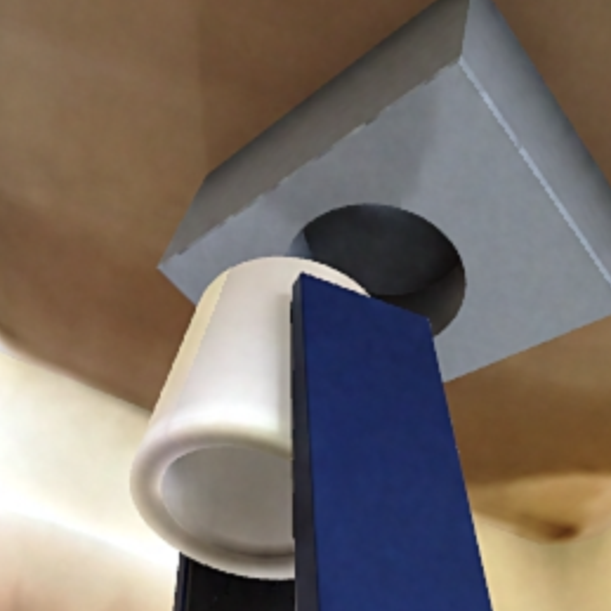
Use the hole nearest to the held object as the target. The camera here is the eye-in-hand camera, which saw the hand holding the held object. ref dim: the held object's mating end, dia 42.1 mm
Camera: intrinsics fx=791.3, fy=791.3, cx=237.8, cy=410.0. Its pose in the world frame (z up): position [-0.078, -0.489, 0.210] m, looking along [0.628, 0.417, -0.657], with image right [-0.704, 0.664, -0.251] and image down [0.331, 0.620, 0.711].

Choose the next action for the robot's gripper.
Tilt the held object's back end 2° away from the viewer, pivoting on its leading end. Shift the held object 14.5 mm to the right and 1.2 mm away from the viewer. Then guide it straight in.

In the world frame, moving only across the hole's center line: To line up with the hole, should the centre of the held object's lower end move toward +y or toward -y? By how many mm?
11.9 mm +y

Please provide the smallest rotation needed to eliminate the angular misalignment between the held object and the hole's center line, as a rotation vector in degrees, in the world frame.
[0, 3, 0]

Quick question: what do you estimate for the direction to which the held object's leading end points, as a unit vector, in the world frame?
[0.05, 0.00, -1.00]
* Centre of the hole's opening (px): (371,283)
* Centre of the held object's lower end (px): (290,337)
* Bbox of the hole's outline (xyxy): [282, 204, 465, 351]
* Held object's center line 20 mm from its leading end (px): (273,400)
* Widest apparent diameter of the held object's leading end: 195 px
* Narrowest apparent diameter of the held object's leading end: 149 px
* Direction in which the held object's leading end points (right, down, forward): [0.22, -0.70, 0.69]
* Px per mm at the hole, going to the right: 4.2
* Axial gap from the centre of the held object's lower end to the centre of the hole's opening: 26.5 mm
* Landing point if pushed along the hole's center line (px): (313,264)
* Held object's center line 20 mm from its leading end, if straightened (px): (269,402)
